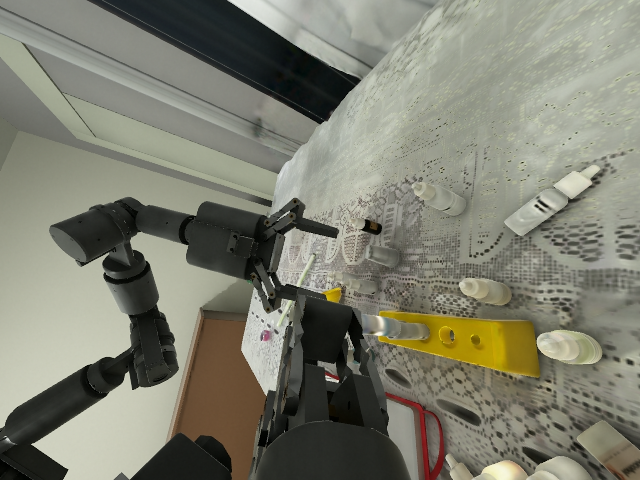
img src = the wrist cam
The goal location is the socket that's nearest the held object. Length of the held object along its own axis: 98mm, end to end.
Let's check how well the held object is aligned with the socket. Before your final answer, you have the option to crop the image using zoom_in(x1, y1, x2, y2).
zoom_in(350, 250, 490, 390)
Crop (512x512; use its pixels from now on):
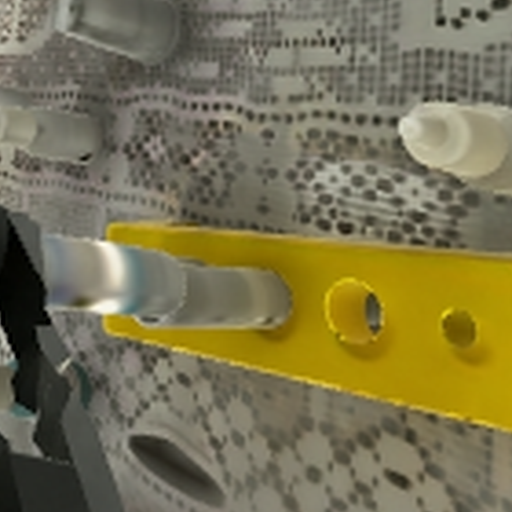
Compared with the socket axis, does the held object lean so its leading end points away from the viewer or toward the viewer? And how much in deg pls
8.8 degrees toward
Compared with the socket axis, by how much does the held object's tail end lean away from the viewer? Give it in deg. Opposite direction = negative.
8.8
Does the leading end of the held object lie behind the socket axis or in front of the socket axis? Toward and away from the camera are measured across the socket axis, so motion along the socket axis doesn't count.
behind
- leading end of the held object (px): (172, 285)
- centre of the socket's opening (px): (353, 311)
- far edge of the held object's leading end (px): (155, 283)
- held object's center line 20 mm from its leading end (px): (102, 276)
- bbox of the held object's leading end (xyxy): [155, 257, 190, 314]
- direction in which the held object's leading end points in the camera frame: [0.93, 0.21, 0.31]
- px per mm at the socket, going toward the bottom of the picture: 3.9
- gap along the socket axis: 66.2 mm
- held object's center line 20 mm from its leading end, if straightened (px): (111, 279)
